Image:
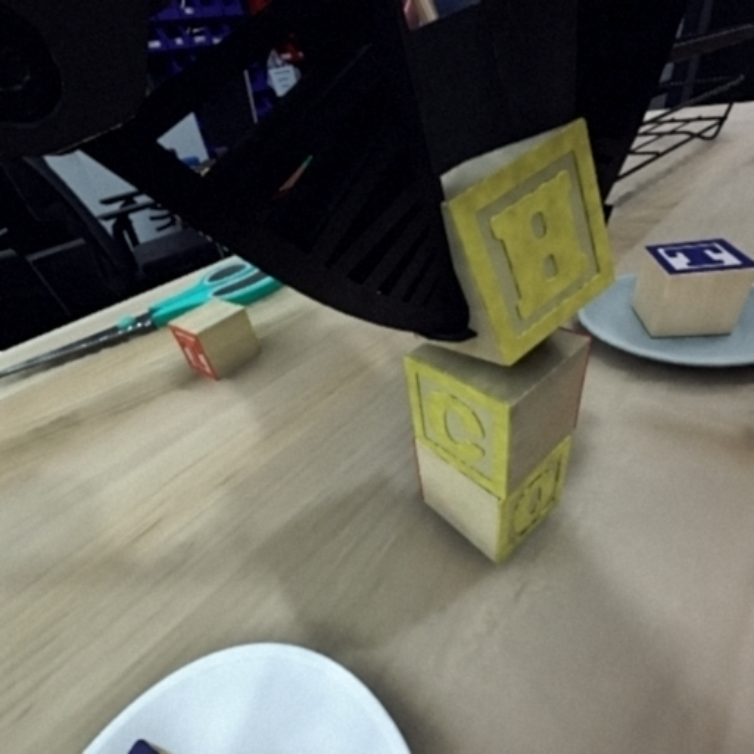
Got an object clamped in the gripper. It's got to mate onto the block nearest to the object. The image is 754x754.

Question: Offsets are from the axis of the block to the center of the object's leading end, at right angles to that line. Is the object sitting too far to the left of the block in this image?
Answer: No
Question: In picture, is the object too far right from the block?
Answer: Yes
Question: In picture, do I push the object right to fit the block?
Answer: No
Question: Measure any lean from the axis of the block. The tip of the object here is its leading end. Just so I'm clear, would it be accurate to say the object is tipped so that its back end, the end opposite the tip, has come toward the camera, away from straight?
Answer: No
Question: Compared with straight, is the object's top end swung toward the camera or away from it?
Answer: The top end is swung away from the camera.
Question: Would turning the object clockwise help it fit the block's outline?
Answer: No.
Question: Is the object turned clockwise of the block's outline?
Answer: Yes.
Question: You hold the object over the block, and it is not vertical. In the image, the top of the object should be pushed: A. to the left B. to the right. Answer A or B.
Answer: B
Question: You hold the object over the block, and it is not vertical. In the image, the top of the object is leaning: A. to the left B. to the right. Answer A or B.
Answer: A
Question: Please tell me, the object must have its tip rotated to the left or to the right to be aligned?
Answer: To the left.
